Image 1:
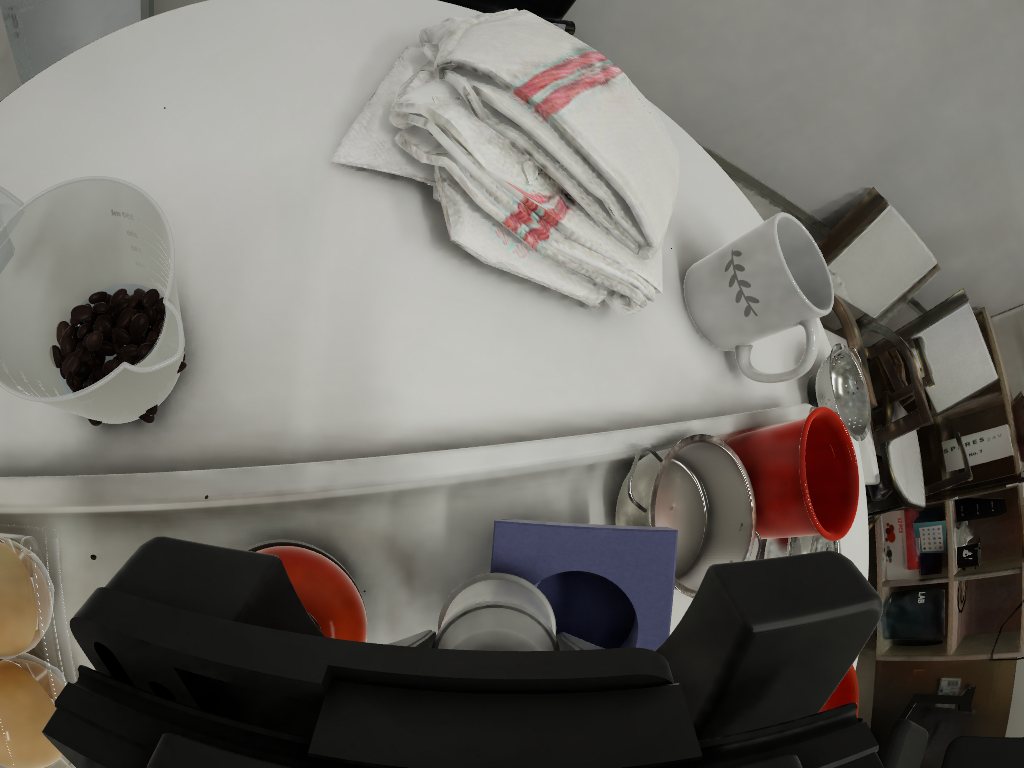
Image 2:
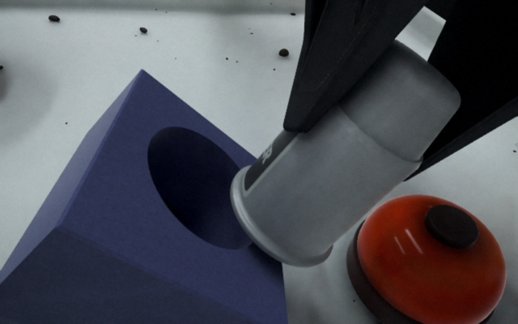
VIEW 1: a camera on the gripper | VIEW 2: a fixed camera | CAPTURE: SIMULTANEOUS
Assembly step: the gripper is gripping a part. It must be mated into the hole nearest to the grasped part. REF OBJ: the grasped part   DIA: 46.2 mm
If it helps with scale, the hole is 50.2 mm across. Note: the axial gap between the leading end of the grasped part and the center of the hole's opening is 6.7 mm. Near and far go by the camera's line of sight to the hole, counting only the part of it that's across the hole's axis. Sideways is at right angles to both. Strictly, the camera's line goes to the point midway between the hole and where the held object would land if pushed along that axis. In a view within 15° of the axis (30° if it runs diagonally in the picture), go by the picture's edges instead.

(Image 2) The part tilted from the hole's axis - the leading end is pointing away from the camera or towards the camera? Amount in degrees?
Away, 9 degrees

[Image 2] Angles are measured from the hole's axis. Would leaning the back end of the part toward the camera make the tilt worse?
Yes

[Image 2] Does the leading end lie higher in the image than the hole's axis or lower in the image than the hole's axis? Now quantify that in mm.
Lower, 25 mm

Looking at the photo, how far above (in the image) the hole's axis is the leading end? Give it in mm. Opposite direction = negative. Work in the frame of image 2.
-25

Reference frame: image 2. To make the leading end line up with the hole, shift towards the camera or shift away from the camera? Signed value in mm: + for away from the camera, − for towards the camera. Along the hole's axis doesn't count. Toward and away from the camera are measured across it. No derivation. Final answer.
-17

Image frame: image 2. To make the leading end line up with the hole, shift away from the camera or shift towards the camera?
Towards

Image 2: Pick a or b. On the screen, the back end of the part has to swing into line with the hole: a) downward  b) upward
a
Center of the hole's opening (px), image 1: (575, 631)
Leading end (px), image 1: (497, 628)
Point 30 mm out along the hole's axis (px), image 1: (566, 651)
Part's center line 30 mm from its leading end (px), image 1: (496, 646)
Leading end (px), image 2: (281, 214)
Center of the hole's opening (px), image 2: (209, 183)
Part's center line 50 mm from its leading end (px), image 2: (373, 119)
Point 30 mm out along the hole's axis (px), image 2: (271, 132)
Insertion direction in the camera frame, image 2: [-0.71, 0.57, 0.41]
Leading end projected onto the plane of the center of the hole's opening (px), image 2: (268, 222)
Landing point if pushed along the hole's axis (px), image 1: (501, 624)
